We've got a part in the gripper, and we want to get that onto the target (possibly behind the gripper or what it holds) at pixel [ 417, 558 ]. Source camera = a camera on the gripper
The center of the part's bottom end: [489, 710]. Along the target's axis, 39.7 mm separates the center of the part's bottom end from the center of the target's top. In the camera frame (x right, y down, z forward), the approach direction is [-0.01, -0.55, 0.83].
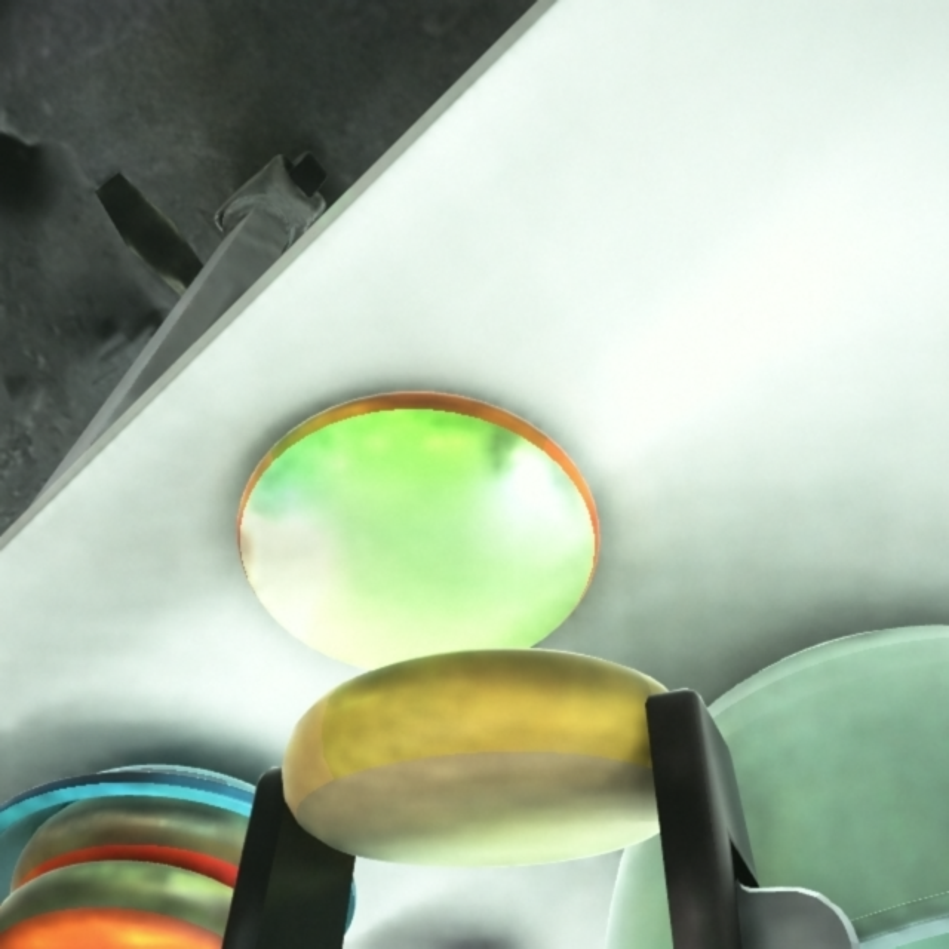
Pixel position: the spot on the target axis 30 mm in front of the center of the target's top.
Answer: [409, 668]

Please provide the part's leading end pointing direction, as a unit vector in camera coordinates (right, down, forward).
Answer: [-0.04, -0.81, 0.59]

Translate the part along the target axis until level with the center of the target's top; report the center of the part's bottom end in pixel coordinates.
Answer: [485, 557]

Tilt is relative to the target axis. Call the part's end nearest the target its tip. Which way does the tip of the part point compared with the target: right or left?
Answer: Left

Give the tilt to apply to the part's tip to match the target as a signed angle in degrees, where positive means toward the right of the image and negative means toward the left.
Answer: +2°

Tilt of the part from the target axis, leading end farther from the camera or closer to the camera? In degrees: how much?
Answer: 20° closer

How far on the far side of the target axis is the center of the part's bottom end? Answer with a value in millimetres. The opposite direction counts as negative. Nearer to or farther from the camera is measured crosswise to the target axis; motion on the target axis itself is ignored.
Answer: -0.6
